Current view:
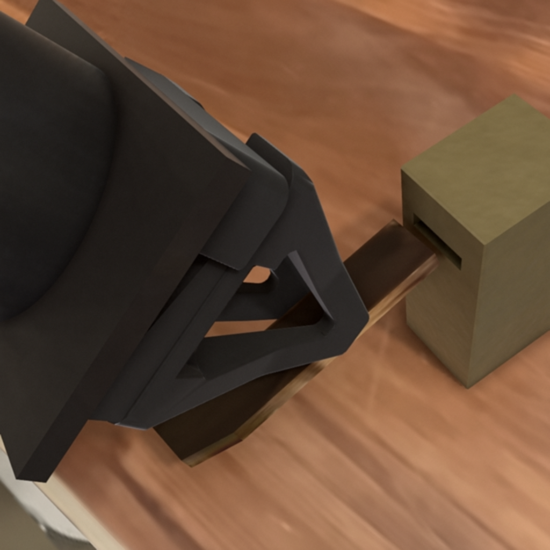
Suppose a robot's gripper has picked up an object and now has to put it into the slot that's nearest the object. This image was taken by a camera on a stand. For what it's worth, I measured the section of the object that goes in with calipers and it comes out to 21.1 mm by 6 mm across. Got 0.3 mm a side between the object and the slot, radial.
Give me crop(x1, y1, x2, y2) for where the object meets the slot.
crop(360, 170, 510, 320)
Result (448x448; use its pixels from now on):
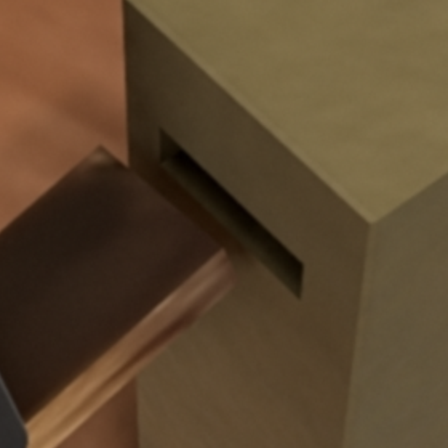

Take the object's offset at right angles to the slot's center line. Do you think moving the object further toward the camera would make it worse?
No

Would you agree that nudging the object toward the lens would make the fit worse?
No

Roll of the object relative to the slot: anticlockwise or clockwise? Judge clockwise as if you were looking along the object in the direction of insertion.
Anticlockwise

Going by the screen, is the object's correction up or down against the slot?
The correction is down on the screen.

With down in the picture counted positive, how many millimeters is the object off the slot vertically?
-3.5 mm

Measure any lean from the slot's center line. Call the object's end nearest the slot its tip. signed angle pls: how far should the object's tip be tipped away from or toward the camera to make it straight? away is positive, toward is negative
+8.3°

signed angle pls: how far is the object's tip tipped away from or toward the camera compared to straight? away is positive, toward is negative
-8.3°

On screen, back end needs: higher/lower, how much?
Higher, 7.1°

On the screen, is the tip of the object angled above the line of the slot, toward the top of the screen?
Yes

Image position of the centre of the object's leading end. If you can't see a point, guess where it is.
(170, 209)

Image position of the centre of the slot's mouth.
(229, 212)

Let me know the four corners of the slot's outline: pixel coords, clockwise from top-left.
(159, 125), (303, 264), (300, 301), (160, 164)

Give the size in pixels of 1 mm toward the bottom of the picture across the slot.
10.0

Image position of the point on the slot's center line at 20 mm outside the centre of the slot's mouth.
(69, 320)

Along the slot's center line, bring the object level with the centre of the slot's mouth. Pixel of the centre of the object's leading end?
(190, 195)

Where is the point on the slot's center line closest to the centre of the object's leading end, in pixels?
(208, 226)
